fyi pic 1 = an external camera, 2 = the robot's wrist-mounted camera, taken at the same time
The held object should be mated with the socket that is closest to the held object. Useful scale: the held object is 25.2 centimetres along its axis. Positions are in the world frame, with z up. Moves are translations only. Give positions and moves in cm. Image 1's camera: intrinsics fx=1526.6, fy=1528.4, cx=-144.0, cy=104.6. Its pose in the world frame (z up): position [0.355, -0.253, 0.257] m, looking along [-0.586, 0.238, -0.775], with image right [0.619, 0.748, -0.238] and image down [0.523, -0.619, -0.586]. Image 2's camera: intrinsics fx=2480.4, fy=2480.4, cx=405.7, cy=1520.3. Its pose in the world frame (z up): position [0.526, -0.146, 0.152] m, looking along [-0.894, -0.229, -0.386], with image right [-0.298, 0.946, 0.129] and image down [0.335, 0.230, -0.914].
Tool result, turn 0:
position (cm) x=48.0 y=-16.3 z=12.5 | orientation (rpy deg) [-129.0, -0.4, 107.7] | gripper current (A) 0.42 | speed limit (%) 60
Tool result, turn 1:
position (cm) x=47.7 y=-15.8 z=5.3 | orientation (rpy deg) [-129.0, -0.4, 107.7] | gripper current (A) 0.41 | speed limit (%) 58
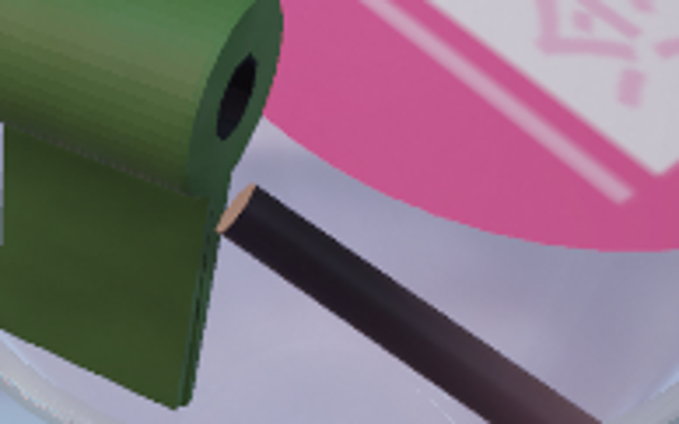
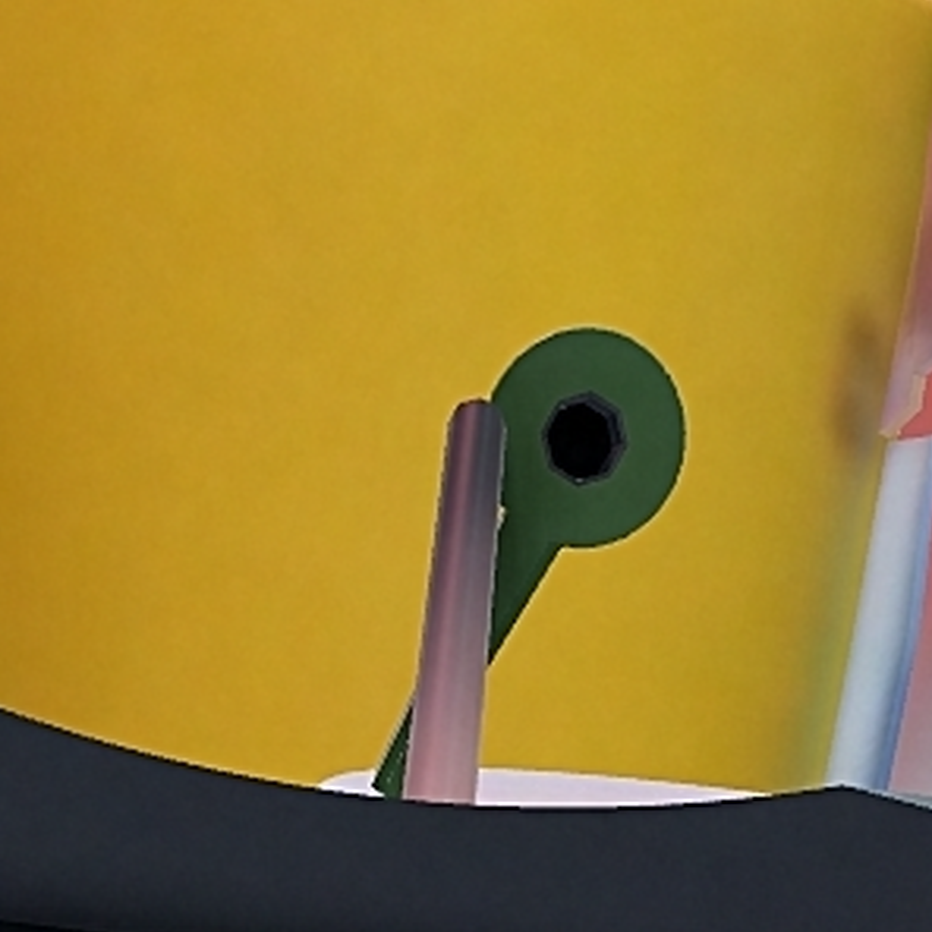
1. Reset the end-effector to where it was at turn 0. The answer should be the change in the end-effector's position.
x=0.3 y=-0.5 z=7.2
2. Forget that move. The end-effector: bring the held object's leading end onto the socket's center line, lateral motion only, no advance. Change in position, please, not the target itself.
x=-0.3 y=0.9 z=0.0
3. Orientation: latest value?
[-129.0, -0.4, 107.7]
